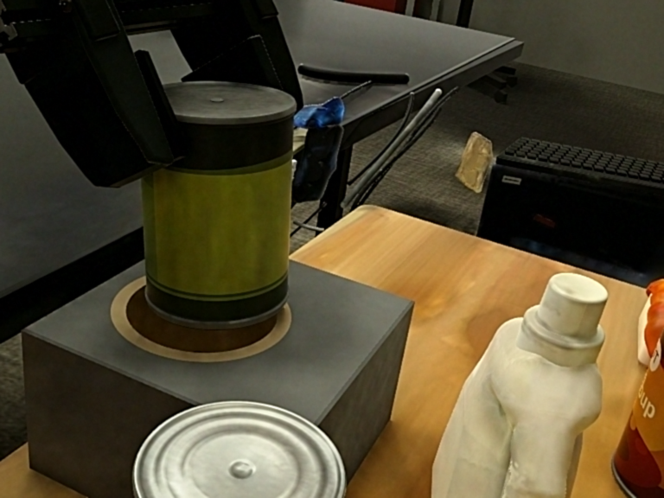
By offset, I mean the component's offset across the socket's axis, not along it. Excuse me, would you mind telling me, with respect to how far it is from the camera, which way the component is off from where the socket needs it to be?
Too far from the camera
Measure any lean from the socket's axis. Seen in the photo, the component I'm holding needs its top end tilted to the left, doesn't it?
No
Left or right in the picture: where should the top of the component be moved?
Right
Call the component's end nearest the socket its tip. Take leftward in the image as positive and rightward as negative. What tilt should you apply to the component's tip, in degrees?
4°
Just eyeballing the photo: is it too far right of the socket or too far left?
It's too far right.
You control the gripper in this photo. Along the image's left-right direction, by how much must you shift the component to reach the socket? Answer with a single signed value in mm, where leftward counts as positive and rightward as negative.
+4.2 mm
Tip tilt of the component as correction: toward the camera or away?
As correction, the tip should be tilted 2° away from the camera.
